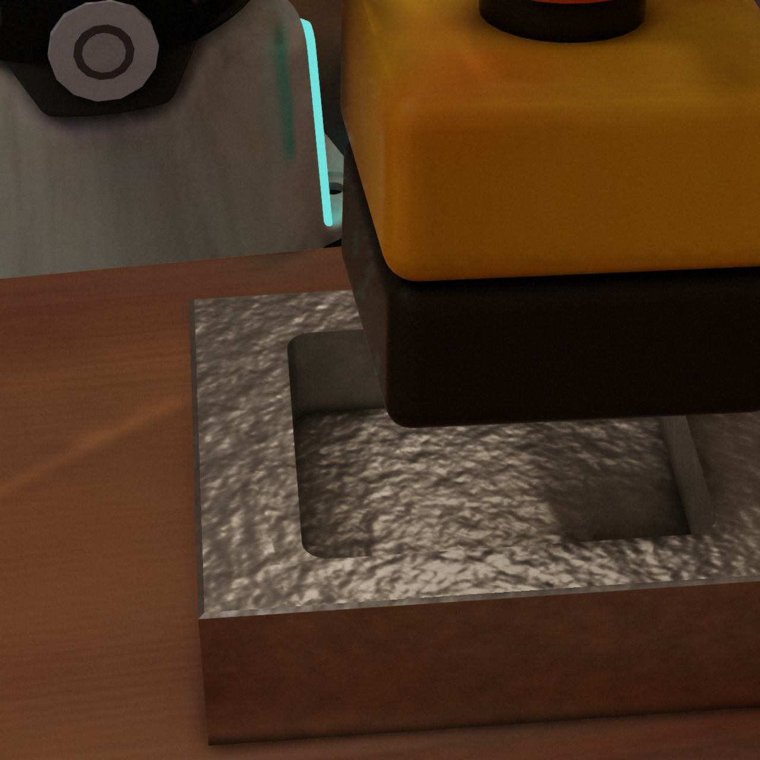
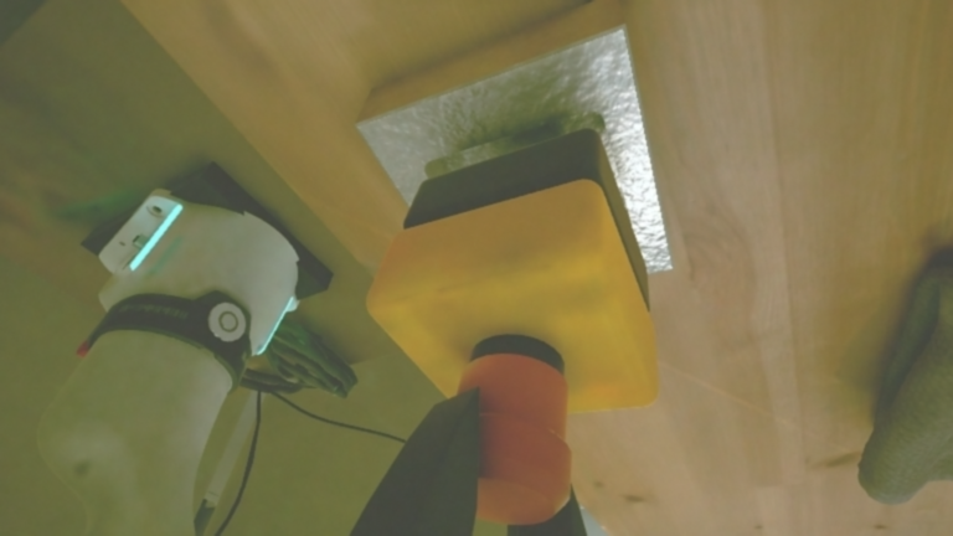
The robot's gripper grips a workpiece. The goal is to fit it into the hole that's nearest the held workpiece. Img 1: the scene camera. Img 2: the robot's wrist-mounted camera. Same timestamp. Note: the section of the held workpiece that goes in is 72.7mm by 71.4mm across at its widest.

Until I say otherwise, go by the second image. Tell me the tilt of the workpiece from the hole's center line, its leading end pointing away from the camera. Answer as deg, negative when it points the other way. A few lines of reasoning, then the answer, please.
If it were straight, the workpiece would be seen about 41° from end-on
It's seen about 40° from end-on
Its rear end leans 41 - 40 = 1° nearer to the camera, so its leading end points further from the camera
=> 1

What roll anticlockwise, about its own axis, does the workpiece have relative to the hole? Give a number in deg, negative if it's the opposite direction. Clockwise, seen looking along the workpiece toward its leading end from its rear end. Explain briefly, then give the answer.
Across its leading end, its midline runs from [461, 244] to [624, 203]
Matched to the hole, that would run from [459, 240] to [625, 208]
So it's rolled about 4° anticlockwise
=> 4

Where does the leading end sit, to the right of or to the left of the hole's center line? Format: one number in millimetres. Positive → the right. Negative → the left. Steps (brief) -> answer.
Leading end at [536, 225], hole at [534, 208]
Gap along the axis ≈ 24.2 mm
Pushed straight in, it lands at [536, 188]
Its miss has a component of 1.8 px to the right
Scale that way ≈ 2.27 px/mm
Offset = 1.8 / 2.27 = 0.8 mm
=> 0.8

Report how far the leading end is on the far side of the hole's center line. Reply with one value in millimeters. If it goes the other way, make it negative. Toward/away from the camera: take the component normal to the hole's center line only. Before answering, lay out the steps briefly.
The second image: leading end at [536, 225], hole at [534, 208]
The first image: leading end at [547, 333], hole at [490, 427]
Let g be the gap along the axis, d the offset away from the second image's camera, and s the offset to the right in the second image
s ≈ 0.8 mm
In the second image it looks 6.7 mm out along the axis: 0.64 g + 0.77 d = 6.7
In the first image it looks 10.9 mm across the axis (right is positive): -0.98 d - 0.21 s = 10.9
Solving: g = 24.1 mm, d = -11.3 mm
=> -11.3

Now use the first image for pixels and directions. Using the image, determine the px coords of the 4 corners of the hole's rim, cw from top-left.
[284, 334], [653, 311], [722, 532], [303, 560]

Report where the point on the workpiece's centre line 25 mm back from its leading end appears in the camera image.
[555, 215]

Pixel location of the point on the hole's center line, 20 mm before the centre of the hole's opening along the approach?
[490, 343]

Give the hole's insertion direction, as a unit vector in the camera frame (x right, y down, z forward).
[0.02, 0.83, 0.56]

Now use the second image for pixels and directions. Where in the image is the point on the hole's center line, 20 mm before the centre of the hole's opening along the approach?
[534, 239]

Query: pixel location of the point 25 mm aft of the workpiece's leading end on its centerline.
[529, 268]

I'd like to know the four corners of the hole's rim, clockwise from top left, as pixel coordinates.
[420, 164], [600, 106], [638, 249], [488, 281]

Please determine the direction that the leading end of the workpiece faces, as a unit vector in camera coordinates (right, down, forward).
[0.19, -0.69, 0.69]

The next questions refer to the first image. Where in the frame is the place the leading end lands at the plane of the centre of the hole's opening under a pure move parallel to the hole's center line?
[545, 436]

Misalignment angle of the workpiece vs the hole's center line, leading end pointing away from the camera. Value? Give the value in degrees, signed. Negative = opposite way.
-5

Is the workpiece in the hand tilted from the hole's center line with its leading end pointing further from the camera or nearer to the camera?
Nearer
